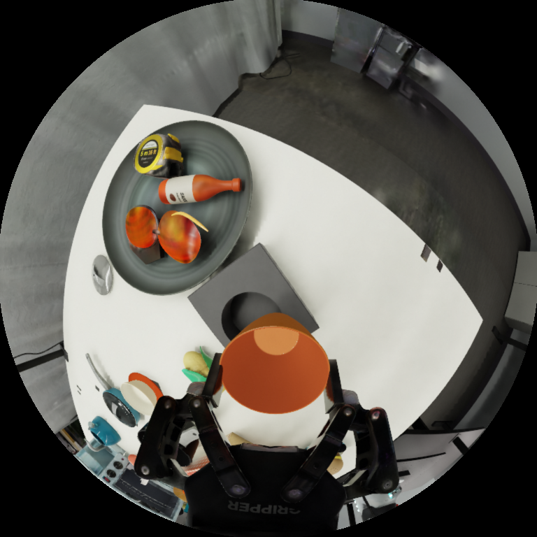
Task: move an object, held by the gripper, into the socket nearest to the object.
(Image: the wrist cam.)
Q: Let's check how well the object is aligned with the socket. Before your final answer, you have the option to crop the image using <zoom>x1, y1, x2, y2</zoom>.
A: <zoom>200, 260, 410, 470</zoom>
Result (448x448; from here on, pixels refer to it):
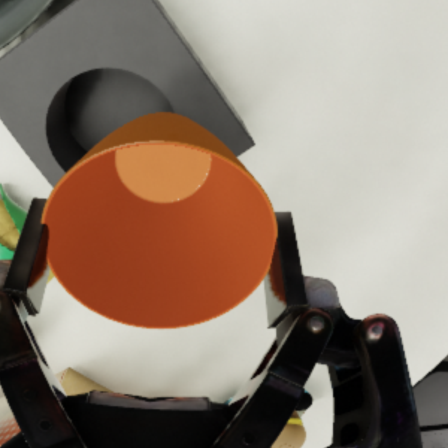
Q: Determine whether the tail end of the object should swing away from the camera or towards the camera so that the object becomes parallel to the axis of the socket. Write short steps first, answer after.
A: If it were straight, the object would be seen about 24° from end-on
It's seen about 23° from end-on
Its tail end leans 24 - 23 = 1° towards the camera, so its leading end points away from the camera
Final answer: away
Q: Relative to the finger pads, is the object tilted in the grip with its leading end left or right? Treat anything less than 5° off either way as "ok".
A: ok
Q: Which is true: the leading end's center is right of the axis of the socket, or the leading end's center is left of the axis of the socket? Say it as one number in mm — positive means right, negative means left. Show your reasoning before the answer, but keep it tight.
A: Leading end at x=163, y=159, socket at x=110, y=134
Gap along the axis ≈ 3.1 mm
Pushed straight in, it lands at x=163, y=157
Its miss has a component of 56.5 px right
Scale that way ≈ 1.97 px/mm
Offset = 56.5 / 1.97 = 28.7 mm
Final answer: 28.7
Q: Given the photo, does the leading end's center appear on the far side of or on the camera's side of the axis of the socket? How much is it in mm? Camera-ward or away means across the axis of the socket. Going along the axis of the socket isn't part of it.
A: 6.4 mm to the far side
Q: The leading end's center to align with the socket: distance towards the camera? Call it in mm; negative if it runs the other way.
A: 6.4
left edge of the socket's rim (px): x=45, y=118
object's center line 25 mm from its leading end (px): x=162, y=180
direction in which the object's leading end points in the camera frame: [0.06, -0.04, 1.00]
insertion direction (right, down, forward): [0.06, -0.07, 1.00]
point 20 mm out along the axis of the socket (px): x=104, y=149
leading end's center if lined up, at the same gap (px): x=109, y=136
